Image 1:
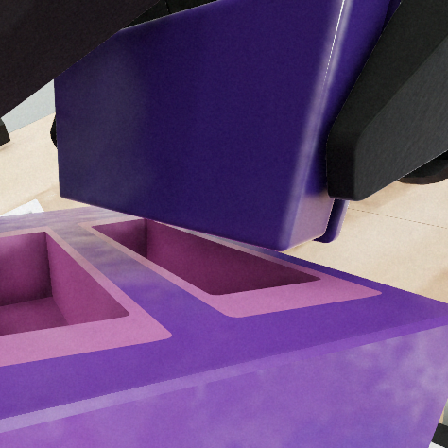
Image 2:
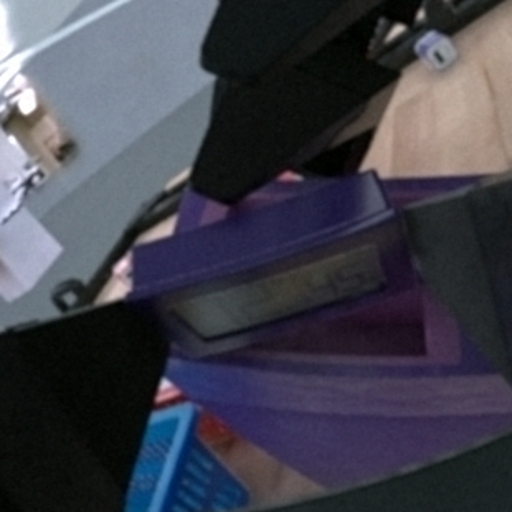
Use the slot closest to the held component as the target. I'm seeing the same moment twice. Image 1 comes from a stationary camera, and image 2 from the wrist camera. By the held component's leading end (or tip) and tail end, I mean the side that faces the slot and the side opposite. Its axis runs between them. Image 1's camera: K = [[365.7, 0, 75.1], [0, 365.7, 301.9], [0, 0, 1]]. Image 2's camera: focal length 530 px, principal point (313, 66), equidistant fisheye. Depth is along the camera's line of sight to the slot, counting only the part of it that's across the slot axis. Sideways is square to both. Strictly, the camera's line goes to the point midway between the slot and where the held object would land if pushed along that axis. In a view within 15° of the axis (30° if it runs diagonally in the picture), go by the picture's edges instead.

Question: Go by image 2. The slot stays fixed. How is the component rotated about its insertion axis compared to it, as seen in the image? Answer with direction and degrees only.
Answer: counterclockwise 20 degrees
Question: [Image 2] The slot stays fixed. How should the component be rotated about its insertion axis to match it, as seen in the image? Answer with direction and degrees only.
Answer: clockwise 20 degrees
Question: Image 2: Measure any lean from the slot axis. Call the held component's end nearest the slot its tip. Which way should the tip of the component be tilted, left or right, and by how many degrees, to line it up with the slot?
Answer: Left, 4 degrees
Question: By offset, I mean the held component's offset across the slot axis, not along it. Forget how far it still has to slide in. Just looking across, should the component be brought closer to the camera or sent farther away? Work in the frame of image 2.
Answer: closer
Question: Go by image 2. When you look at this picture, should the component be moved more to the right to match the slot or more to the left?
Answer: right
